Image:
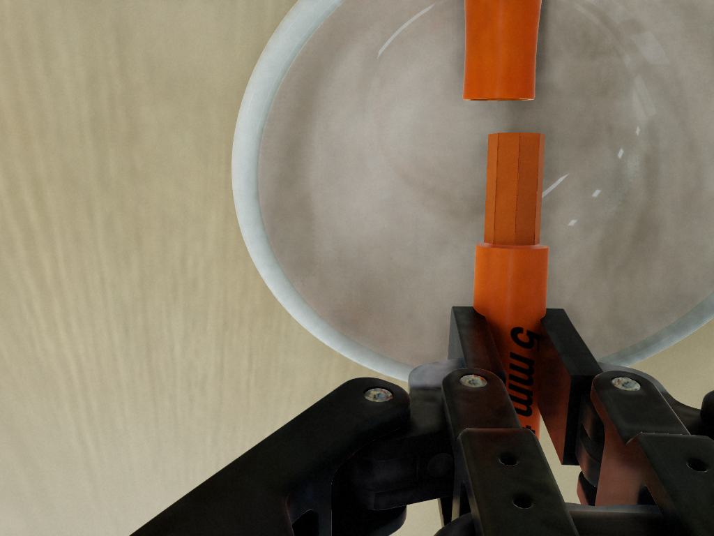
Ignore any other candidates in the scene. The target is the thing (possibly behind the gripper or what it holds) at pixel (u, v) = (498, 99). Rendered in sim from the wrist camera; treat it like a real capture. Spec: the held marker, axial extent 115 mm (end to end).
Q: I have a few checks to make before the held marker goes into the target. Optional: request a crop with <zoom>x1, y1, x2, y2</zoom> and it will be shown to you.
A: <zoom>350, 40, 640, 330</zoom>
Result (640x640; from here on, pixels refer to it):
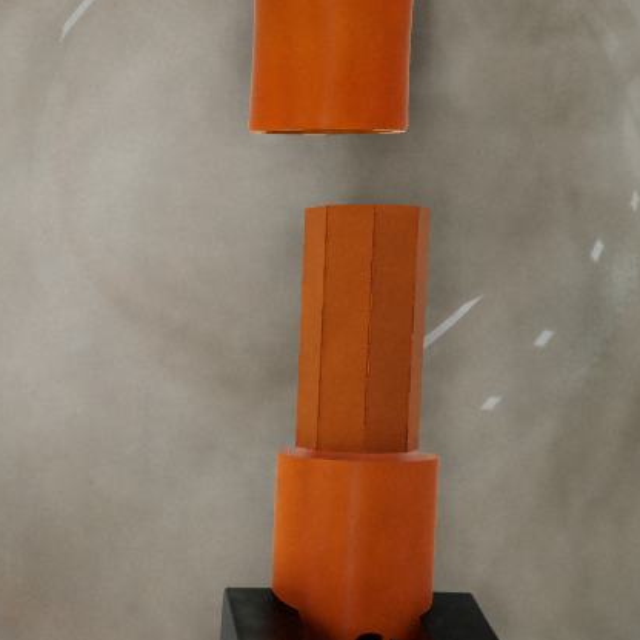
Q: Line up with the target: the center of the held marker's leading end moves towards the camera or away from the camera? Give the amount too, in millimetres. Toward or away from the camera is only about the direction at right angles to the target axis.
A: Unclear from this view: probably between 8.0 mm towards and 12.0 mm away. A closer look or another angle would help.
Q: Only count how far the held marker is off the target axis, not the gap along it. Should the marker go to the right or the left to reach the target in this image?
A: The left
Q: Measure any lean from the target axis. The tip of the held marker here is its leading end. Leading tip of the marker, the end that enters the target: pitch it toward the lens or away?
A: Toward the lens
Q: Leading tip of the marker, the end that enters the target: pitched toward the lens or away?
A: Away
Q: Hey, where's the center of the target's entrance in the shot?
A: (326, 131)
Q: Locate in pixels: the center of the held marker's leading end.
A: (367, 208)
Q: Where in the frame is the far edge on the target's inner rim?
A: (327, 134)
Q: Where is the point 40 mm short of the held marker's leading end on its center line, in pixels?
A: (351, 567)
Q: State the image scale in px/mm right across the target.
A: 9.0
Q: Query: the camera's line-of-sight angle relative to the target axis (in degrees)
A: 88 deg
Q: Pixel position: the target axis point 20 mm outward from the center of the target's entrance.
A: (318, 309)
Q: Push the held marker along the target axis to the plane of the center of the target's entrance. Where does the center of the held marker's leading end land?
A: (371, 129)
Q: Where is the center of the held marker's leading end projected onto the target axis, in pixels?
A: (323, 208)
